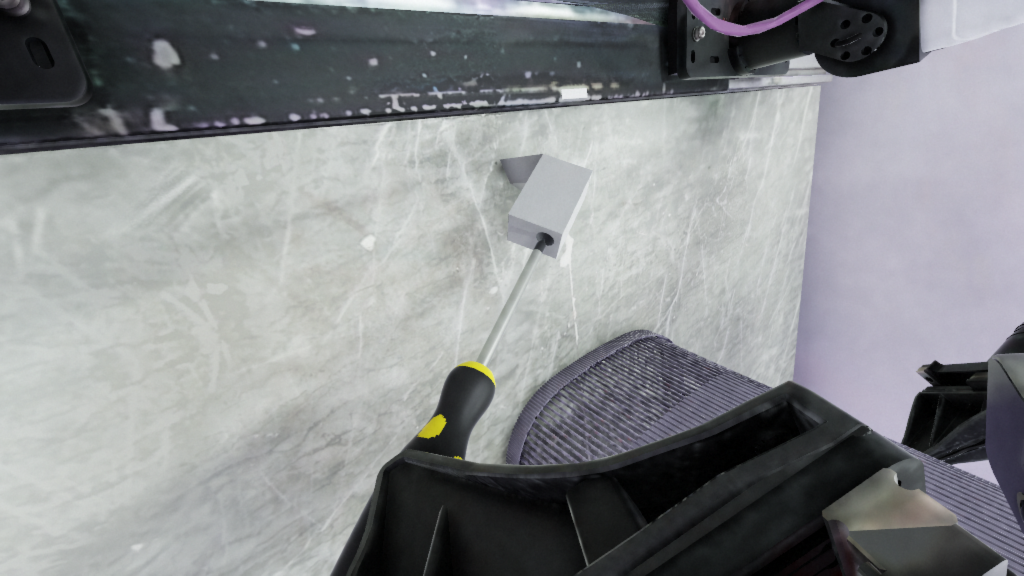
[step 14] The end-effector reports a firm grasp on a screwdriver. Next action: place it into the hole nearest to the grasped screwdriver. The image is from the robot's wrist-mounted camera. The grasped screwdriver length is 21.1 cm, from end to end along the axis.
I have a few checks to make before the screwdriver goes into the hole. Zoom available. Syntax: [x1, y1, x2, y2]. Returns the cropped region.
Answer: [490, 200, 590, 300]
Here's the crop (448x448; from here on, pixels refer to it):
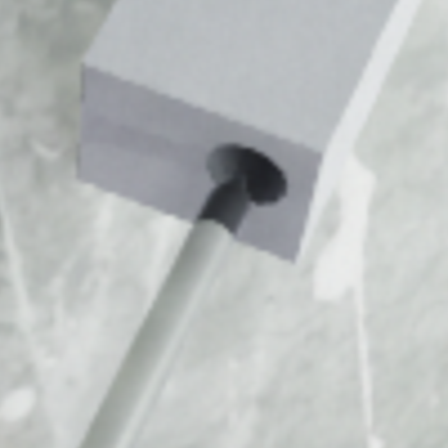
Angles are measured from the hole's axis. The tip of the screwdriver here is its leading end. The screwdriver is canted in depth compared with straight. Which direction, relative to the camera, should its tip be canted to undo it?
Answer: Toward the camera
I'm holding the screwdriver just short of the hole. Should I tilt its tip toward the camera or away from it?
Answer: Toward the camera.
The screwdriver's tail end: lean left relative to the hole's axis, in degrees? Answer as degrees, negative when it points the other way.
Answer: 0
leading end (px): [241, 177]
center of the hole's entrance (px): [246, 175]
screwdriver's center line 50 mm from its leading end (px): [121, 421]
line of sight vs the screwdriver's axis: 39°
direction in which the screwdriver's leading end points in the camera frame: [0.33, -0.65, 0.68]
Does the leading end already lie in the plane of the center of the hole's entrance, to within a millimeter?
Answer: yes
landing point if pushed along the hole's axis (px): [243, 173]
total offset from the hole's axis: 0.5 mm
